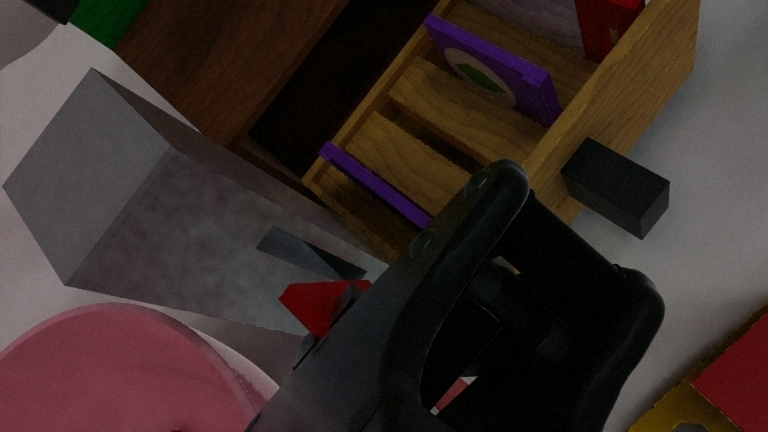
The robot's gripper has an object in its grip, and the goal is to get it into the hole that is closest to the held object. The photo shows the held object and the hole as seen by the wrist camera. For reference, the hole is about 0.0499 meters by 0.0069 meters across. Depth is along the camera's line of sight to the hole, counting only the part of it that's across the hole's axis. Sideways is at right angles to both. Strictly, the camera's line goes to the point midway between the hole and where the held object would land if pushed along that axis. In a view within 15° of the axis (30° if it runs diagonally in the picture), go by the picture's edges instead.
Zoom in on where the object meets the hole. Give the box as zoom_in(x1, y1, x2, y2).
zoom_in(170, 62, 540, 432)
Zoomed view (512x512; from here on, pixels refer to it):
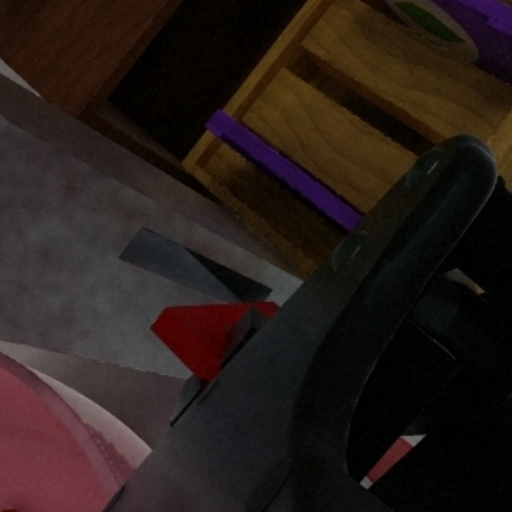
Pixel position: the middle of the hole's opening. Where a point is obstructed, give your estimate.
(206, 276)
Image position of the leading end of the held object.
(219, 312)
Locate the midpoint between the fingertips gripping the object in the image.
(255, 373)
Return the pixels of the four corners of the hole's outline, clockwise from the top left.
(141, 226), (273, 289), (254, 313), (117, 258)
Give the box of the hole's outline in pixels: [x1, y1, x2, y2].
[117, 226, 273, 313]
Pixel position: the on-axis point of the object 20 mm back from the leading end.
(293, 383)
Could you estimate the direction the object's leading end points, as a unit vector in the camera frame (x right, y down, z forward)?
[-0.71, -0.62, 0.32]
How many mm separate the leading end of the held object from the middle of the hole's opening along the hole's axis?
6.3 mm
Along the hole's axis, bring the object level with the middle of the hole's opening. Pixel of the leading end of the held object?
(200, 293)
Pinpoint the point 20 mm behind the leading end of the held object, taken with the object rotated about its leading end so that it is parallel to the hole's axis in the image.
(288, 378)
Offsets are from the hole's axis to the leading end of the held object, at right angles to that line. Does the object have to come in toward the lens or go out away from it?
in
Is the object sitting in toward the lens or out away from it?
out
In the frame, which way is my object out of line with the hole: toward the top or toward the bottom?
bottom
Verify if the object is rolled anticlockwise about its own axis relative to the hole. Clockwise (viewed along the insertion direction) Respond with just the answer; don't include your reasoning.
Yes
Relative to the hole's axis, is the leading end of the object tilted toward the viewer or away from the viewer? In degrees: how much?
13° toward
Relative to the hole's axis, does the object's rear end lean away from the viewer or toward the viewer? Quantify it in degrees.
13° away
